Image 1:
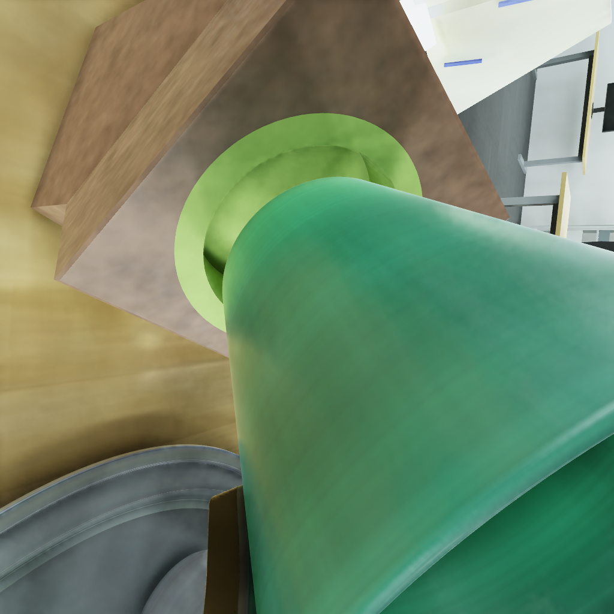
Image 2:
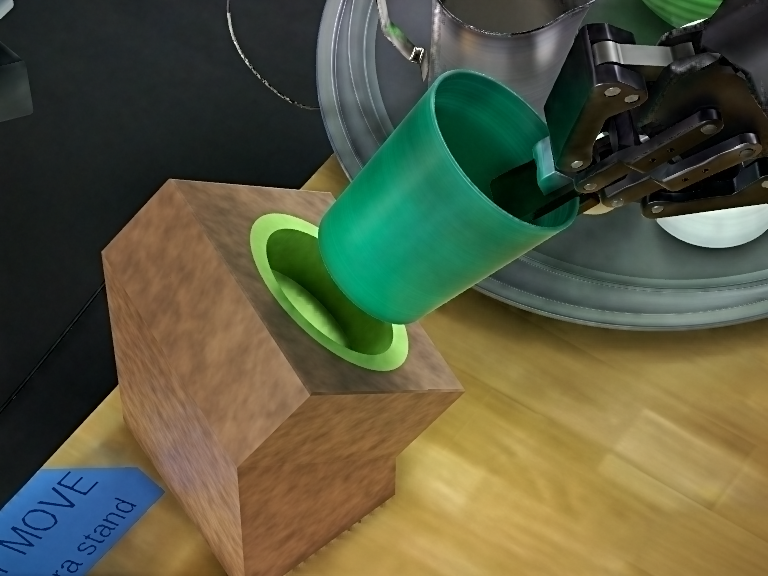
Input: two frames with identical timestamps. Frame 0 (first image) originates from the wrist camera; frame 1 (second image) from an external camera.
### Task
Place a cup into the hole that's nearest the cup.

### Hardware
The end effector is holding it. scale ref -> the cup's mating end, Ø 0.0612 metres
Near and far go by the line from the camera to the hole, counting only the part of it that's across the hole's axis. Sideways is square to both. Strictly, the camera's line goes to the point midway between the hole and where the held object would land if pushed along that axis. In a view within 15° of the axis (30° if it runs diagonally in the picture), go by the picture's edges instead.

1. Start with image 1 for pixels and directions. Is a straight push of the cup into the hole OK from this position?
Not yet. Tilt the cup's back end 4° to the left and 8° away from the viewer, pivoting on its leading end. Shift the cup 6 mm away from the viewer. Then push it straight in.
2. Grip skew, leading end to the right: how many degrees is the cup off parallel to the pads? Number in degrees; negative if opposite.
-9
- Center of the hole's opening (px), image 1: (308, 249)
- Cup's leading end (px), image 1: (323, 278)
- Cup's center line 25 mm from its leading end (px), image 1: (363, 327)
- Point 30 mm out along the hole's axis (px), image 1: (345, 308)
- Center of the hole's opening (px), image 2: (330, 291)
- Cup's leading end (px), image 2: (370, 267)
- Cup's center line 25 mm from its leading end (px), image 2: (410, 233)
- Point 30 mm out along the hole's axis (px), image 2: (378, 243)
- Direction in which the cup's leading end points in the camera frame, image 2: [-0.63, 0.55, 0.55]
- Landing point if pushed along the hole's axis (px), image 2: (336, 301)
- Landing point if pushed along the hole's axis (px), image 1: (298, 238)
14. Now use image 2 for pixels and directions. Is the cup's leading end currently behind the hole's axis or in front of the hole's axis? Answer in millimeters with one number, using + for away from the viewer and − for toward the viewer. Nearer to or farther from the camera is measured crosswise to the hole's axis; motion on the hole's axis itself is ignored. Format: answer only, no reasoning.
-3
